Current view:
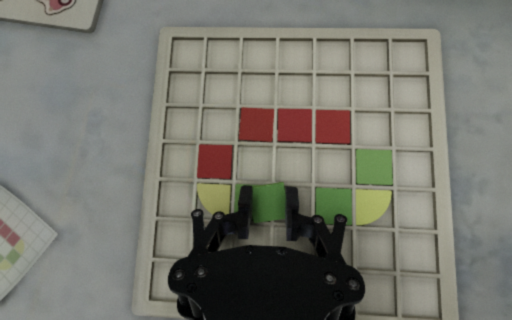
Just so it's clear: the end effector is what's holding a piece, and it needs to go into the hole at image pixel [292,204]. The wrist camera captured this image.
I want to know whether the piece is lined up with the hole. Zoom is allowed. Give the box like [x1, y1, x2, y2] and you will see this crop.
[160, 140, 320, 300]
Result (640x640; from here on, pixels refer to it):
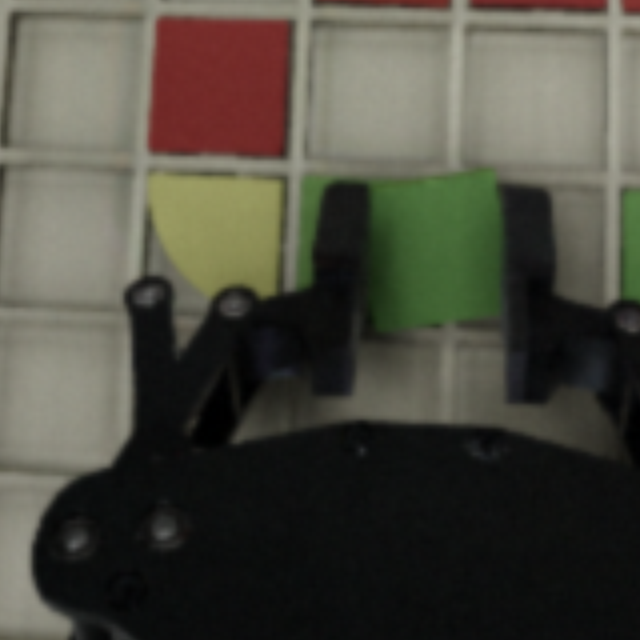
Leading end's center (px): (434, 247)
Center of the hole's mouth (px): (531, 258)
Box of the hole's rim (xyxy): [455, 181, 606, 336]
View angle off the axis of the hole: 5°
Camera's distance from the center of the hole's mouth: 19.8 cm
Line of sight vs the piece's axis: 19°
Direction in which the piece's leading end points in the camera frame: [0.07, -0.17, 0.98]
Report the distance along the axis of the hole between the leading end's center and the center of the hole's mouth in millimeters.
Hard to tell when looking along the axis: about 1 to 21 mm. A side view would help.
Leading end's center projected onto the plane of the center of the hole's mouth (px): (434, 246)
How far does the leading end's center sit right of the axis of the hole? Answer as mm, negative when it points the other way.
-17.6
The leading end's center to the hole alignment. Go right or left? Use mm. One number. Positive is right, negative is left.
+17.6
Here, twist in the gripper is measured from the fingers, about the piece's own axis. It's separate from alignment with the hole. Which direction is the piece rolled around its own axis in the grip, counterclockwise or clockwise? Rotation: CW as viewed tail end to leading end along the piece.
Counterclockwise
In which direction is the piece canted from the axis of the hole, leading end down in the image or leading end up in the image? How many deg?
Unclear from this view: probably between 30° up and 14° down. I'd look again from closer, or from another side.
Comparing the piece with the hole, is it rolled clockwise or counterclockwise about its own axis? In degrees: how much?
Counterclockwise, 12°
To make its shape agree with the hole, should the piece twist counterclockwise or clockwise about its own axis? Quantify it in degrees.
Clockwise, 12°
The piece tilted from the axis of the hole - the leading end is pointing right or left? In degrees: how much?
Unclear from this view: somewhere between 25° left and 21° right. I'd look again from closer, or from another side.
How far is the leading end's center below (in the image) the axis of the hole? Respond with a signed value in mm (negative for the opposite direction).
-2.1
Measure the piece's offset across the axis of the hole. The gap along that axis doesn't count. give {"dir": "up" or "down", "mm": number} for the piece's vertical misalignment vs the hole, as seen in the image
{"dir": "up", "mm": 2.1}
